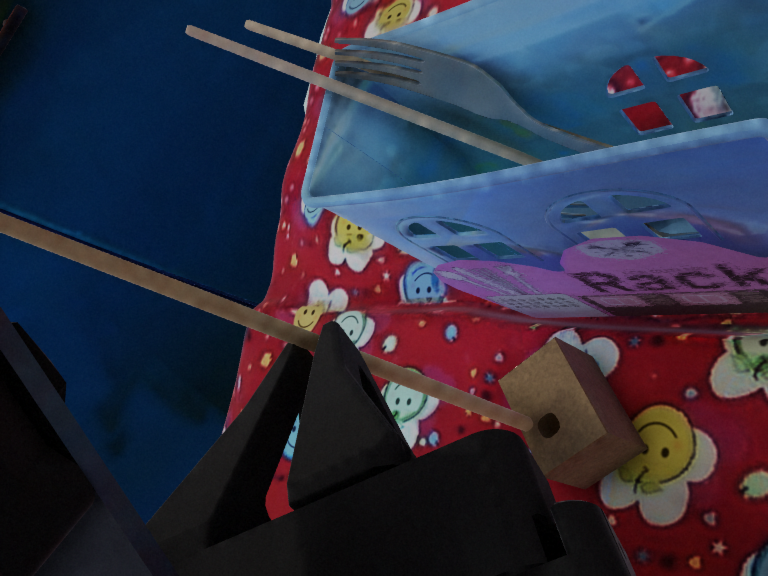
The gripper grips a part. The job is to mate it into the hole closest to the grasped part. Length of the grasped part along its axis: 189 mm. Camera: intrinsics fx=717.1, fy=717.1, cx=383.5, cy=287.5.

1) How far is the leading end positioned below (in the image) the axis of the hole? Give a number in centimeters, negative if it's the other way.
0.2

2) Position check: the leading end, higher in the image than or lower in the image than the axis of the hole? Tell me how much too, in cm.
lower, 0.2 cm

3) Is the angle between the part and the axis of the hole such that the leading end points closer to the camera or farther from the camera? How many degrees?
0°

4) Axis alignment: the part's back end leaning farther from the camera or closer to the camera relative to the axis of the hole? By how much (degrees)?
0°

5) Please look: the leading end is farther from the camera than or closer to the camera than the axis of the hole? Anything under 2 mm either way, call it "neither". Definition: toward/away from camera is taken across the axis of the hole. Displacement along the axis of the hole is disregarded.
farther

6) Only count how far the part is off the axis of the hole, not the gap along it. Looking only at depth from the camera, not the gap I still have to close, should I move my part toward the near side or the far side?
Toward the near side.
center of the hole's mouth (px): (548, 425)
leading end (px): (528, 424)
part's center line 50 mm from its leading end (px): (437, 389)
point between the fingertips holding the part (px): (323, 346)
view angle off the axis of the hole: 34°
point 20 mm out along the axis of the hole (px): (515, 413)
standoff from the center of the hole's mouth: 0.2 cm
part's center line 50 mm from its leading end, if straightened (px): (436, 391)
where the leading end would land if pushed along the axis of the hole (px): (531, 425)
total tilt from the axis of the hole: 1°
